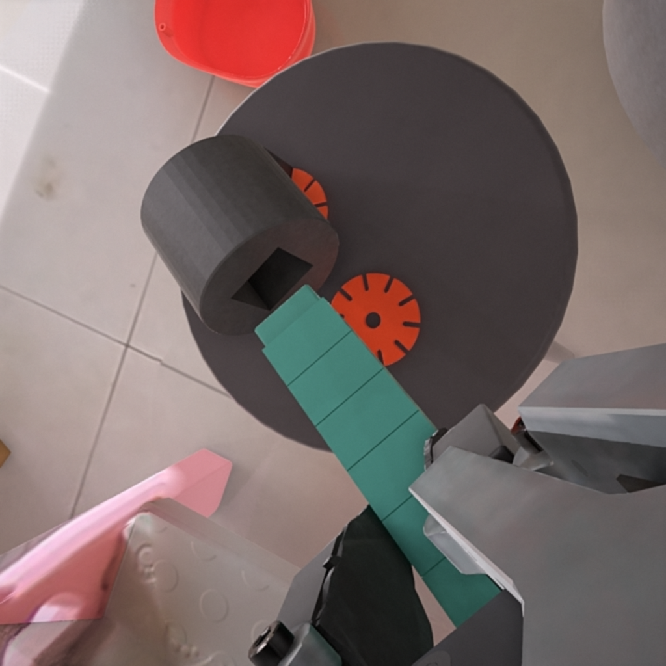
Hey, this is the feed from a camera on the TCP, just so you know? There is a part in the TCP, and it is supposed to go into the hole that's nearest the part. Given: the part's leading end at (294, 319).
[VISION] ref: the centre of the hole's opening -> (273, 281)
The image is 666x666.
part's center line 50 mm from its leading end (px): (404, 461)
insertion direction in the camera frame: [-0.56, -0.72, 0.40]
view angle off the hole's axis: 58 degrees
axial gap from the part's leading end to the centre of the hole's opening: 21.0 mm
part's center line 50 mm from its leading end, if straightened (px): (406, 468)
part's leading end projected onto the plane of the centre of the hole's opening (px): (256, 268)
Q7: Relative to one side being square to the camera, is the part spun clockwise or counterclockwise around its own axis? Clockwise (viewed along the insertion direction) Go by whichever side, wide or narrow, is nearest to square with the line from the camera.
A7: counterclockwise
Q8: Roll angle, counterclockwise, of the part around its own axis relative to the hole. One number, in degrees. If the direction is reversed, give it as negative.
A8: -12
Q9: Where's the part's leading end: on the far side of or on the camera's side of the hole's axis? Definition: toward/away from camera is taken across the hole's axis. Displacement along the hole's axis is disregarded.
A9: camera's side
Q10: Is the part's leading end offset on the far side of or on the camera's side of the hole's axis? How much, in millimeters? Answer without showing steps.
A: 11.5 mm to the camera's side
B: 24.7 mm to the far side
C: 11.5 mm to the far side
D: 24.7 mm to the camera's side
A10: A
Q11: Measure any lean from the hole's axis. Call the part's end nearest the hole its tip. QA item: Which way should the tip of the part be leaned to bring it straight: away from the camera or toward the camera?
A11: The tip should be leaned 7° toward the camera.
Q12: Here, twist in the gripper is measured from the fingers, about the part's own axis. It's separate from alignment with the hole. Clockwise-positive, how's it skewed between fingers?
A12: +7°
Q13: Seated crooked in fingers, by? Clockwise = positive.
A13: +7°
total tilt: 7 degrees
